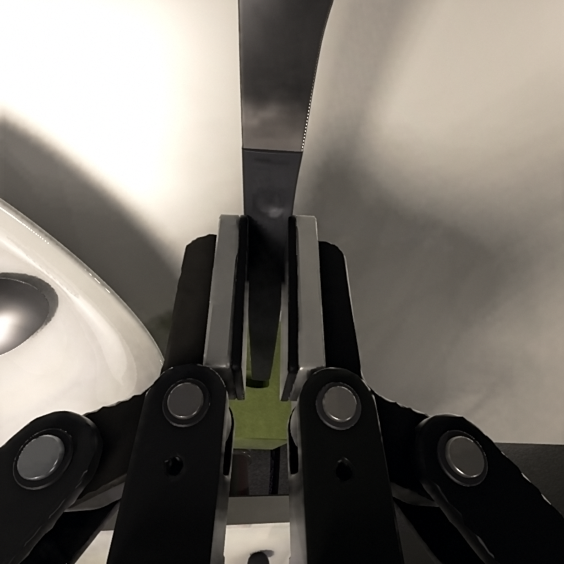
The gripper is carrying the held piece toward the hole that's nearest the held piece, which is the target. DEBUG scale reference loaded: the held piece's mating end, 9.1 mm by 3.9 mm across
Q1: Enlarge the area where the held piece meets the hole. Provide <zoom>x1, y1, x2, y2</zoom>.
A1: <zoom>200, 330, 300, 430</zoom>
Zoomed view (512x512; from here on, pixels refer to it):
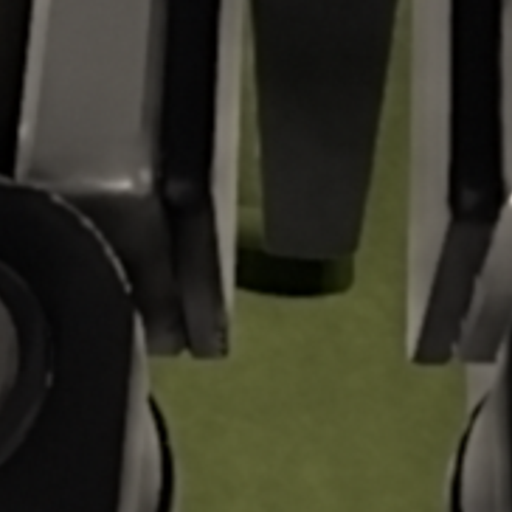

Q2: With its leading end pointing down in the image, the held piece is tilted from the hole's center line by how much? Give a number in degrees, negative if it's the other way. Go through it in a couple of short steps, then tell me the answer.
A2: Leading end at (311, 243)
30 mm back along its center line: (320, 86)
If it were straight, that would be at (406, 126)
The difference has a component of 34.5 px up in the image
At about 12.54 px/mm, that's 34.5 / 12.54 = 2.8 mm
Its back end leans asin(2.8 / 30) = 5° that way, so its leading end points down in the image
=> 5

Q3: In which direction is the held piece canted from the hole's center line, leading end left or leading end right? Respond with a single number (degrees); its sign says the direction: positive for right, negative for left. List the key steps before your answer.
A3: Leading end at (311, 243)
30 mm back along its center line: (320, 86)
If it were straight, that would be at (406, 126)
The difference has a component of 83.9 px left
At about 12.82 px/mm, that's 83.9 / 12.82 = 6.5 mm
Its back end leans asin(6.5 / 30) = 13° that way, so its leading end points right
=> 13

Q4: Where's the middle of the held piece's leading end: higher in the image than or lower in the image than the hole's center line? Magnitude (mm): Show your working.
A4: Leading end at (311, 243), hole at (284, 253)
Gap along the axis ≈ 4.0 mm
Pushed straight in, it lands at (301, 256)
Its miss has a component of 1.6 px down in the image
Scale that way ≈ 10.9 px/mm
Offset = 1.6 / 10.9 = 0.1 mm
=> lower, 0.1 mm

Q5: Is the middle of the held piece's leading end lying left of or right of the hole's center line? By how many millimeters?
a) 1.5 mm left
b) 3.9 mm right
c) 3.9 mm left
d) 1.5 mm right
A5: d

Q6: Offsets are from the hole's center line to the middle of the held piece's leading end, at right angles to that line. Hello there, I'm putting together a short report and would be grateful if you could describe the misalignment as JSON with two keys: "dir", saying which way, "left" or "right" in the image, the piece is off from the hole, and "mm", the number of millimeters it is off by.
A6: {"dir": "right", "mm": 1.5}
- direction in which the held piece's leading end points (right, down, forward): [-0.07, 0.63, 0.78]
